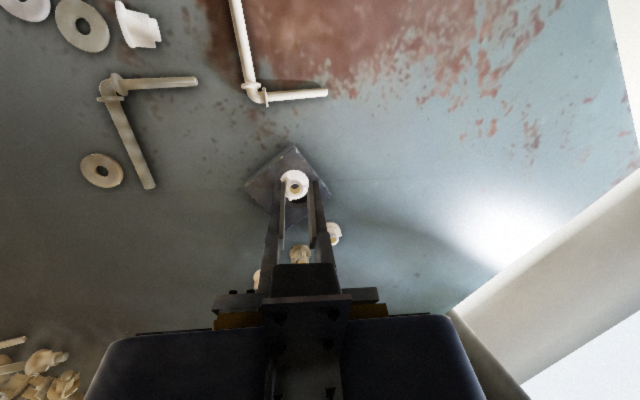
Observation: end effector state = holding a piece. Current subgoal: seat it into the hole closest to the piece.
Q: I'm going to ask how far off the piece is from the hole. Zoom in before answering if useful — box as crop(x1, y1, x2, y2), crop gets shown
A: crop(240, 130, 340, 230)
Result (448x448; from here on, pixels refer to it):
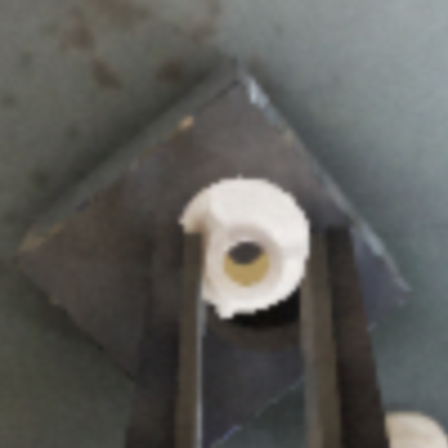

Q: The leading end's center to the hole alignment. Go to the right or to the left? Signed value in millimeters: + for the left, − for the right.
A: -3.0

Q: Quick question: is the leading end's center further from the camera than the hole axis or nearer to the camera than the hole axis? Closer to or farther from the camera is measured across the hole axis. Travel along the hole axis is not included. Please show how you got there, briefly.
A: Leading end at (244,244), hole at (266,286)
Gap along the axis ≈ 5.4 mm
Pushed straight in, it lands at (243,235)
Its miss has a component of 53.6 px nearer to the camera
Scale that way ≈ 5.01 px/mm
Offset = 53.6 / 5.01 = 10.7 mm
=> nearer

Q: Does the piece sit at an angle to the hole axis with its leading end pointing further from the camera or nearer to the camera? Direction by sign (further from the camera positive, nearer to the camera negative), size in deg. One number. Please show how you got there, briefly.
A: Leading end at (244,244)
10 mm back along its center line: (245,254)
If it were straight, that would be at (246,262)
The difference has a component of 7.2 px nearer to the camera
At about 5.54 px/mm, that's 7.2 / 5.54 = 1.3 mm
Its tail end leans asin(1.3 / 10) = 7° that way, so its leading end points further from the camera
=> 7
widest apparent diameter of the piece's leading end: 133 px
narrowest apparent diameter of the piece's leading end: 129 px
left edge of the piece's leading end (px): (177,253)
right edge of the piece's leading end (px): (309,235)
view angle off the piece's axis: 11°
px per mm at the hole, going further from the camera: 4.9
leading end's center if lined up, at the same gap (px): (268,296)
